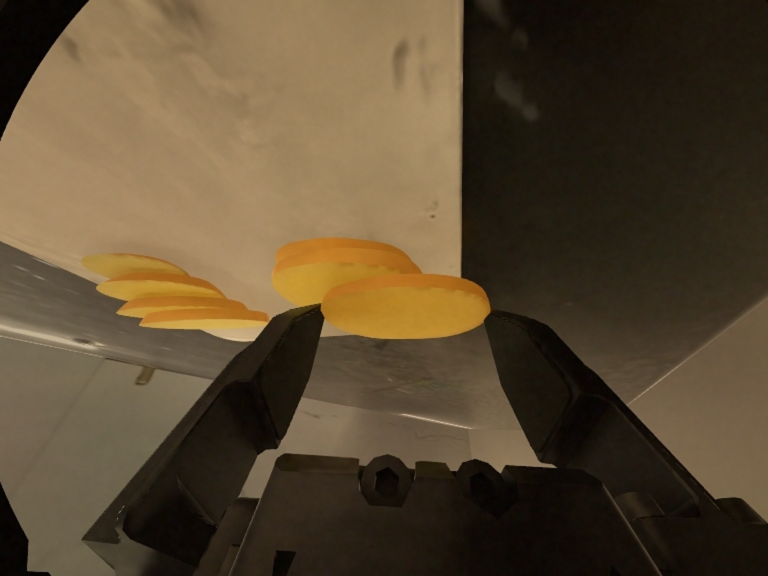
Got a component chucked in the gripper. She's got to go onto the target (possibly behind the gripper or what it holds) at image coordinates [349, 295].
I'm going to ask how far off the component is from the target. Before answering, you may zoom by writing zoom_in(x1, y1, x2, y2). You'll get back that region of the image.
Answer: zoom_in(130, 60, 550, 480)
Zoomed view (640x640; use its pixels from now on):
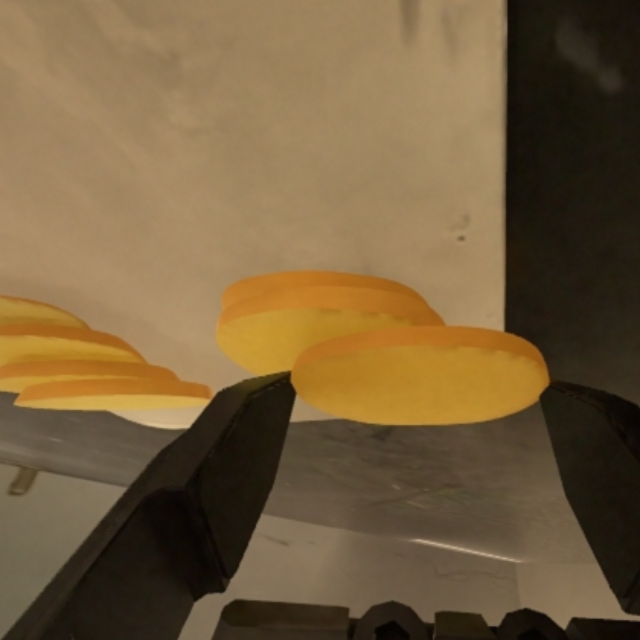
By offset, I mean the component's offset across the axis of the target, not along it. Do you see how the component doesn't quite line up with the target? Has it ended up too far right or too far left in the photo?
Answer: It's ended up too far right.
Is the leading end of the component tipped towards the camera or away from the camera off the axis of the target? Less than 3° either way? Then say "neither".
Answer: neither
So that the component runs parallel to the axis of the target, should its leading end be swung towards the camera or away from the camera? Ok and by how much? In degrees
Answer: 0.5° away
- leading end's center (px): (417, 376)
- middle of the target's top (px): (335, 358)
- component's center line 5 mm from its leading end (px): (417, 391)
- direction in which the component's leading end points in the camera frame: [0.03, -0.84, 0.54]
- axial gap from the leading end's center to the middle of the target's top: 5.4 mm
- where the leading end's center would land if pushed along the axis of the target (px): (416, 361)
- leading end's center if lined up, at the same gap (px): (332, 373)
